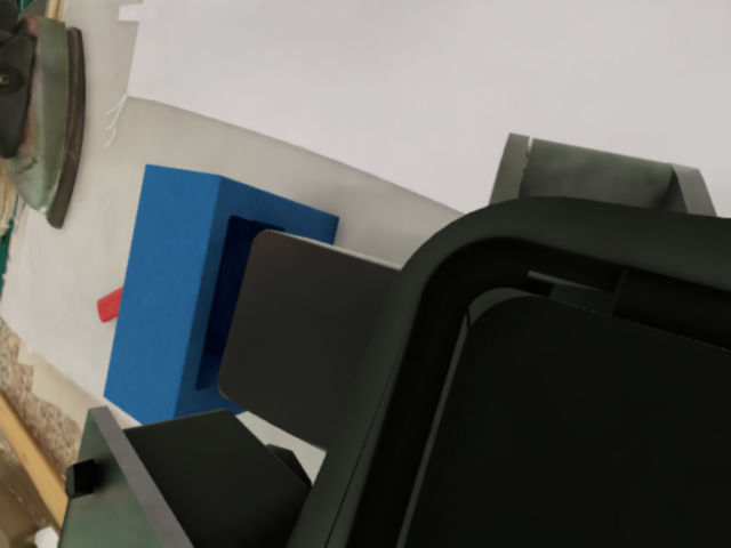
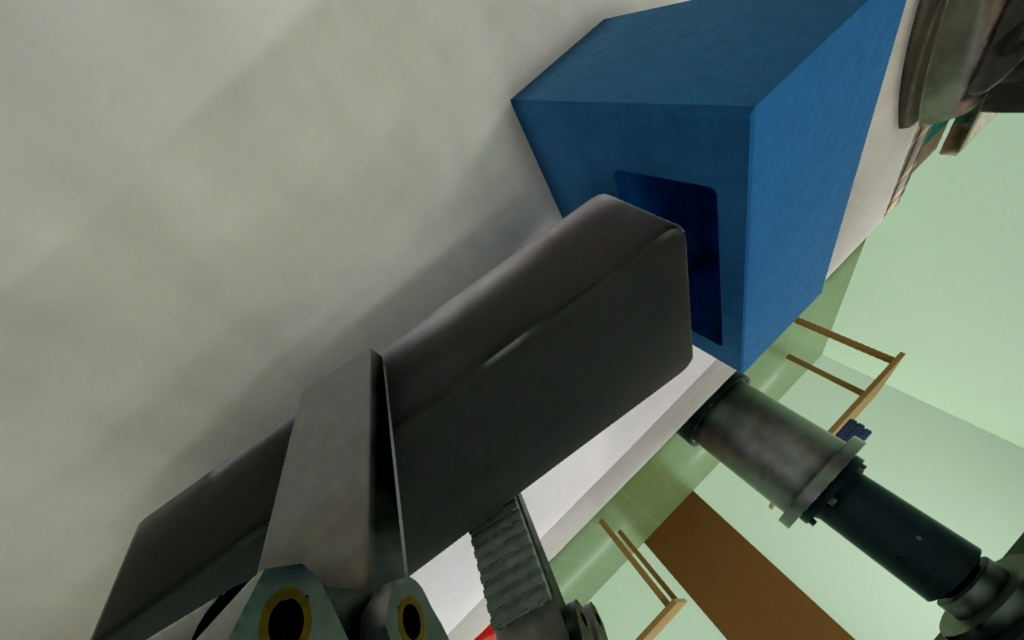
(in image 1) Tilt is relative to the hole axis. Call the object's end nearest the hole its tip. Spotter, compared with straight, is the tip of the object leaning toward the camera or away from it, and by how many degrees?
Toward the camera, 8°
